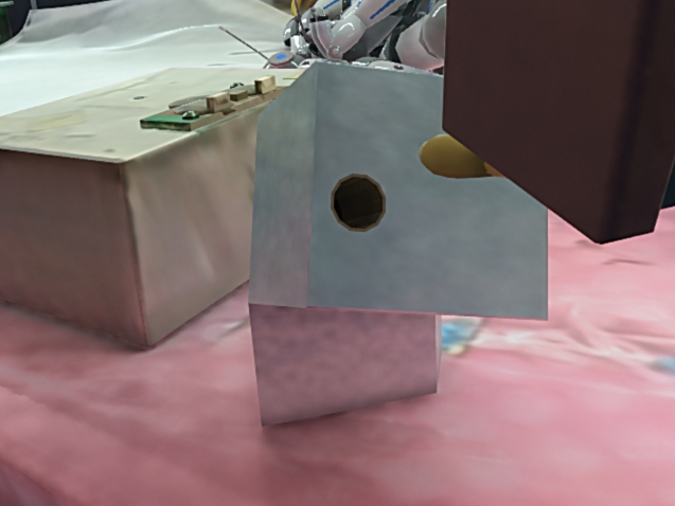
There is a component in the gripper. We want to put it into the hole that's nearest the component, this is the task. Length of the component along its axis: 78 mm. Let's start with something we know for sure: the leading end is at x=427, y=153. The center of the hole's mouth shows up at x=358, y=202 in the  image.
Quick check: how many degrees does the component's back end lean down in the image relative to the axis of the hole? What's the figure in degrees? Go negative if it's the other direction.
14
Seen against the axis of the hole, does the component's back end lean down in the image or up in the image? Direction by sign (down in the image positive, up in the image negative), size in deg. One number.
14
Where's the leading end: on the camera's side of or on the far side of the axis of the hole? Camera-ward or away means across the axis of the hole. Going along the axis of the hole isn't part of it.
Camera's side
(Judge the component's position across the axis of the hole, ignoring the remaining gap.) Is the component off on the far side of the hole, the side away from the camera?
No
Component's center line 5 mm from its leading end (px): x=450, y=156
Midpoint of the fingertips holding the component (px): x=601, y=126
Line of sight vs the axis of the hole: 22°
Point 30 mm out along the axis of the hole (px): x=449, y=174
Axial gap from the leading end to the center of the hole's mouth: 33.8 mm
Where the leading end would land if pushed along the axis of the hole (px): x=330, y=190
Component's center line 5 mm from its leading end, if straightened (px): x=448, y=145
